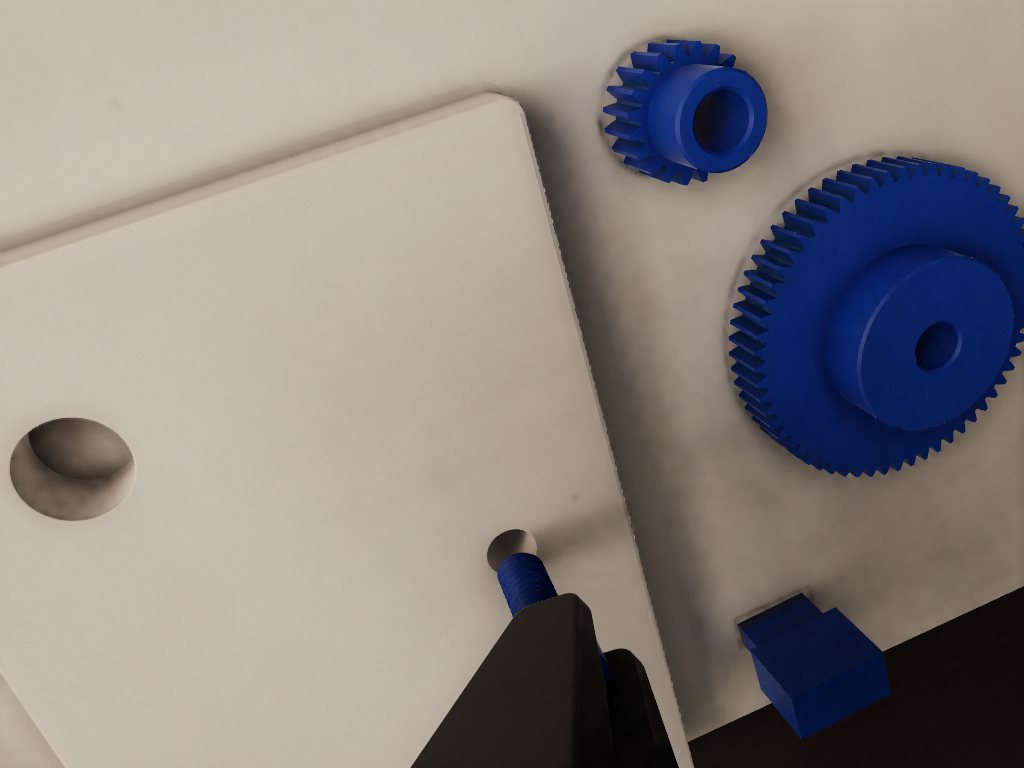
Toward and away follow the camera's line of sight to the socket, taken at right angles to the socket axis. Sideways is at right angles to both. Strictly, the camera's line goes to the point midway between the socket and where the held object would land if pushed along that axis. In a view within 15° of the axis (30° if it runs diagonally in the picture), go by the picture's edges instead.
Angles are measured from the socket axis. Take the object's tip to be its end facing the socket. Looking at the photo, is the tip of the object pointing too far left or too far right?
It's pointing too far right.

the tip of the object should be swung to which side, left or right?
left

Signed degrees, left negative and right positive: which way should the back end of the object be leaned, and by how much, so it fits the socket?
+3°
